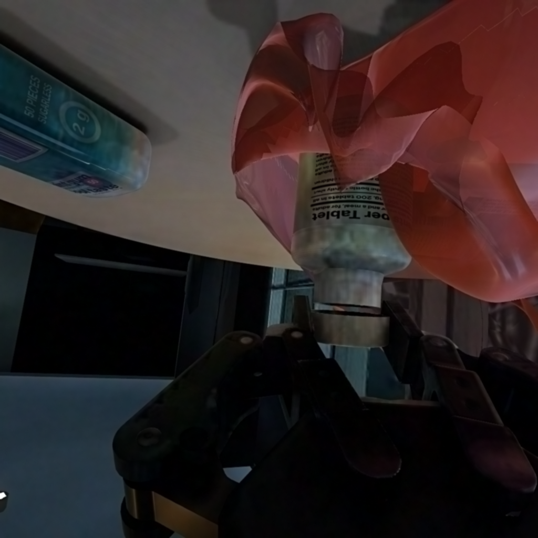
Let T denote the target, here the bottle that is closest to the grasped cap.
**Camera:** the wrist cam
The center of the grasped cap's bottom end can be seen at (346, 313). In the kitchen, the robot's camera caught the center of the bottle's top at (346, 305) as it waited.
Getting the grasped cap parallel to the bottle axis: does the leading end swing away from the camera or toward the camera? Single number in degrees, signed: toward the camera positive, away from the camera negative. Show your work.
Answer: If it were straight, the grasped cap would be seen about 88° from end-on
It's seen about 93° from end-on
Its rear end leans 93 - 88 = 5° away from the camera, so its leading end points toward the camera
Answer: -5
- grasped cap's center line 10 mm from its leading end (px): (345, 334)
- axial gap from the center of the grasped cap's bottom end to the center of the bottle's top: 3.4 mm
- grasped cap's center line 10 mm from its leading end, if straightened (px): (344, 334)
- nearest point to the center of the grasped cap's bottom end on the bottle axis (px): (345, 312)
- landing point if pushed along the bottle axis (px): (346, 305)
